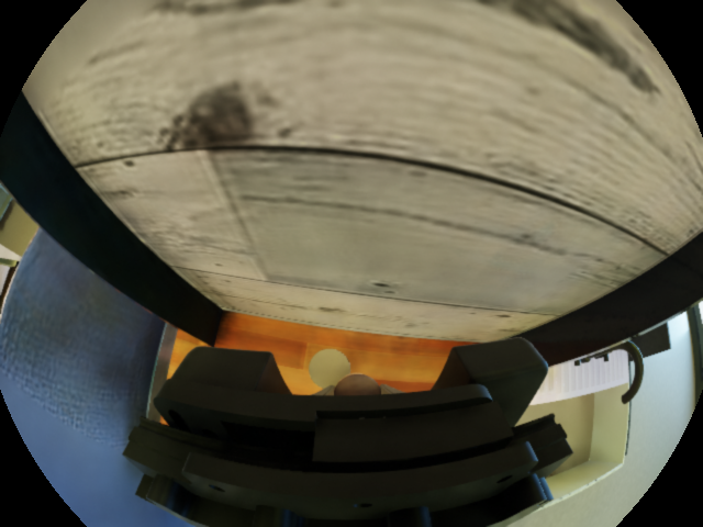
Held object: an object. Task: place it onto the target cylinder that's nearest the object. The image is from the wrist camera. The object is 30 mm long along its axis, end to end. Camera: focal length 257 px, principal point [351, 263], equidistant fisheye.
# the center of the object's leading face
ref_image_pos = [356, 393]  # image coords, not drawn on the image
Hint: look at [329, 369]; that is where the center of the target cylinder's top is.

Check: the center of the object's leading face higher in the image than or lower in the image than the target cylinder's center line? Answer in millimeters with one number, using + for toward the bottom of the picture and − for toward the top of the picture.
17.0

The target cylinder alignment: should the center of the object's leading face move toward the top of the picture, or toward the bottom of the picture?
Up

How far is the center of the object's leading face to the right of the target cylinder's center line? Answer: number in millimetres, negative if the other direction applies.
18.4

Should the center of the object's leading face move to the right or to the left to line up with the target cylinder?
Left

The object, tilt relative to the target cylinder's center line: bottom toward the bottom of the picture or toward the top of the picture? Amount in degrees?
Up, 3°

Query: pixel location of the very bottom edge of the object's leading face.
[356, 412]

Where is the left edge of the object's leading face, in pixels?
[334, 392]

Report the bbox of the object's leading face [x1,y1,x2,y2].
[334, 372, 376, 412]

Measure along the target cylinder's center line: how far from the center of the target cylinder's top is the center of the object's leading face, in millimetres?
Unclear from nearly end-on: about 0 to 12 mm. A look from the side would help.

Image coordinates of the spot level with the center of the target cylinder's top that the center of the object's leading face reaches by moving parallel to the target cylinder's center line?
[355, 392]
